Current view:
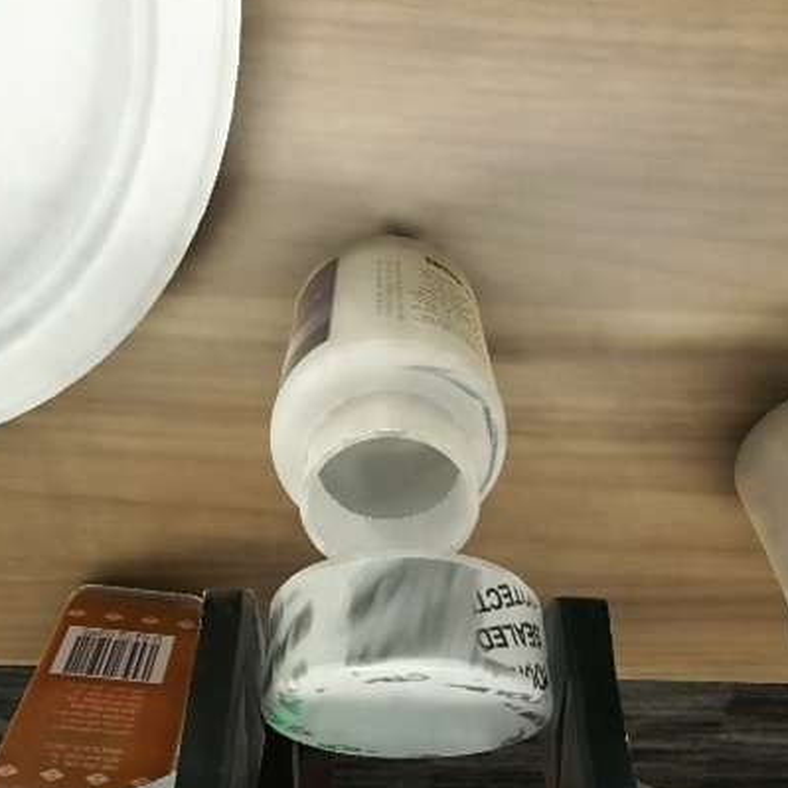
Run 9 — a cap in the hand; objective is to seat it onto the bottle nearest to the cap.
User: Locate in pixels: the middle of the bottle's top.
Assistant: (389, 507)

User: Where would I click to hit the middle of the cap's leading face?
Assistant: (404, 606)

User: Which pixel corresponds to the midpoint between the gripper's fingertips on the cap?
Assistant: (404, 605)

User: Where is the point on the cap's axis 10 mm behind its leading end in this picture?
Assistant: (404, 673)

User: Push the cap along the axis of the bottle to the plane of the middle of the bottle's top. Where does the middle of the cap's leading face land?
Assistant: (400, 504)

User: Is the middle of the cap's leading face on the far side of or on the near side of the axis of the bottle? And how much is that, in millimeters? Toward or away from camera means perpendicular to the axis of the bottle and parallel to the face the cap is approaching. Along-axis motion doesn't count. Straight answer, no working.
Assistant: 1 mm to the near side

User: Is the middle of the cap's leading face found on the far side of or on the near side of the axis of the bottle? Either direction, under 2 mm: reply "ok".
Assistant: ok

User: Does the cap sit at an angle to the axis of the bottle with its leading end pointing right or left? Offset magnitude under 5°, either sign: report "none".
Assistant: none

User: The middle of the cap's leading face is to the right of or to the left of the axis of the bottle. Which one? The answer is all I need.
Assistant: Right

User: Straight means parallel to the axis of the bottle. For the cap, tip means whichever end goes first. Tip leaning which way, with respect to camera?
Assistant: Toward the camera.
